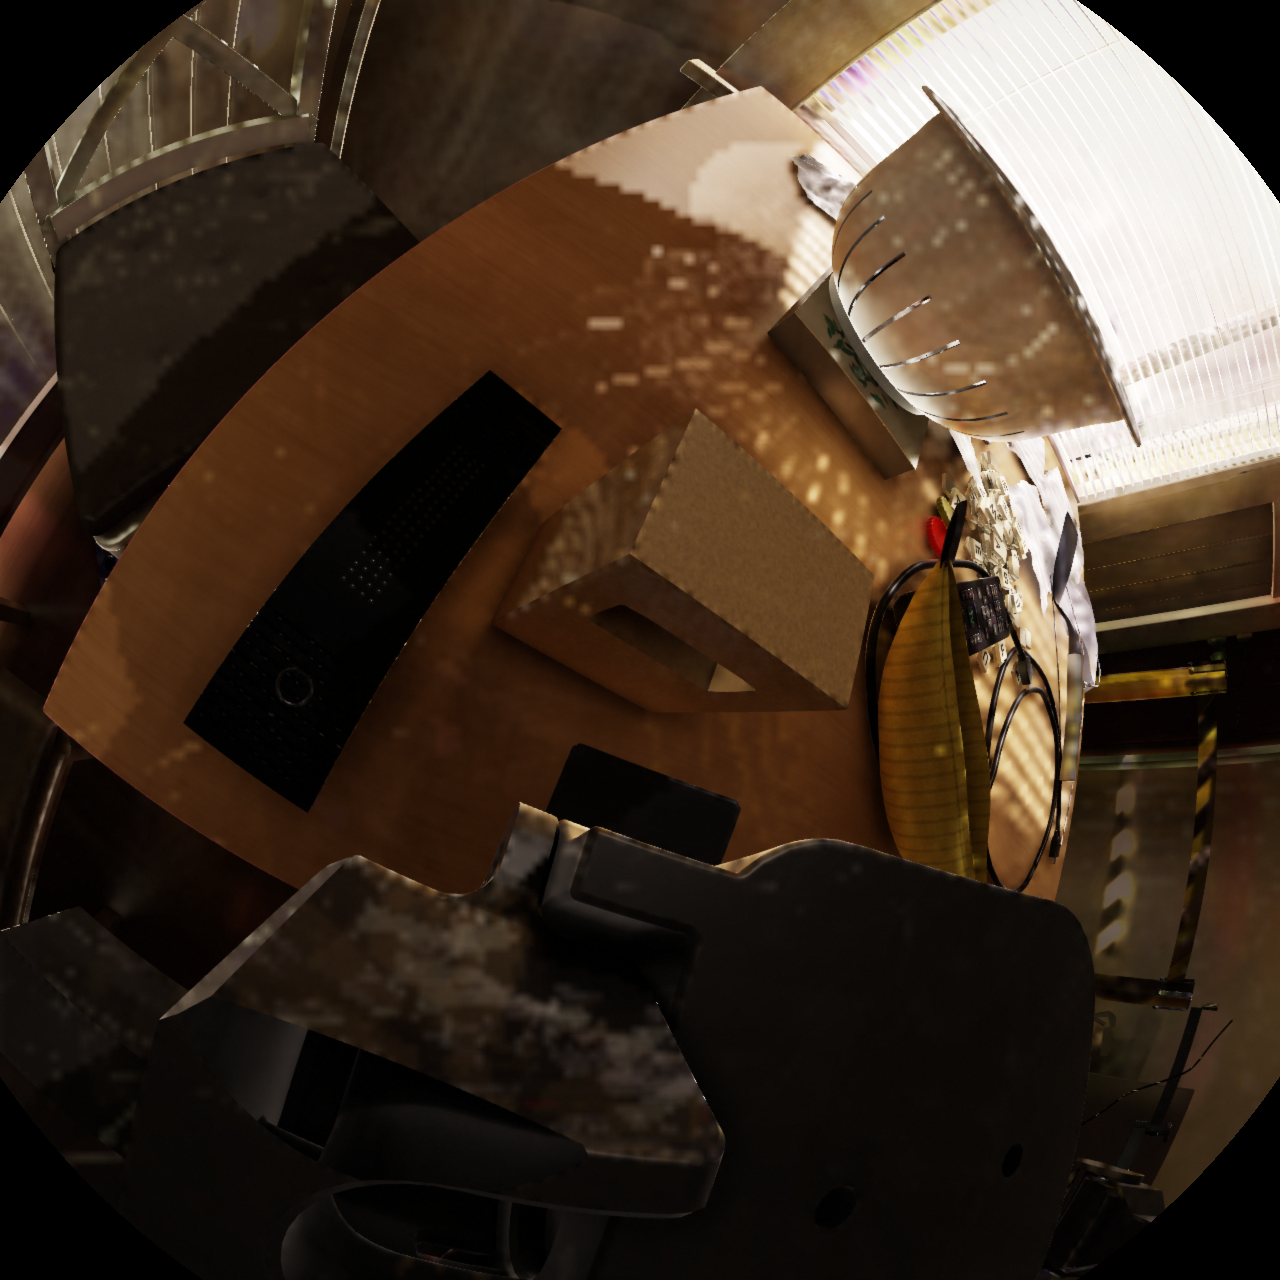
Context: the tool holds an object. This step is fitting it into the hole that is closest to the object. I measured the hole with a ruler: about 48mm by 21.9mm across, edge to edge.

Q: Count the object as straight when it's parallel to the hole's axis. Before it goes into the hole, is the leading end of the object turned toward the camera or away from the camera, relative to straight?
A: toward

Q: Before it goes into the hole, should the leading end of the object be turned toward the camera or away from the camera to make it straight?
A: away

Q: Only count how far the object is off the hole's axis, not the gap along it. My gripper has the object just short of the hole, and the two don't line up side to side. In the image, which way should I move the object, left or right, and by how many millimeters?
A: Left, 7.5 mm

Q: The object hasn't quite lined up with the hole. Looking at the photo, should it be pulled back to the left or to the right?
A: It should be pulled back to the left.

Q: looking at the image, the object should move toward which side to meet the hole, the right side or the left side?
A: the left side
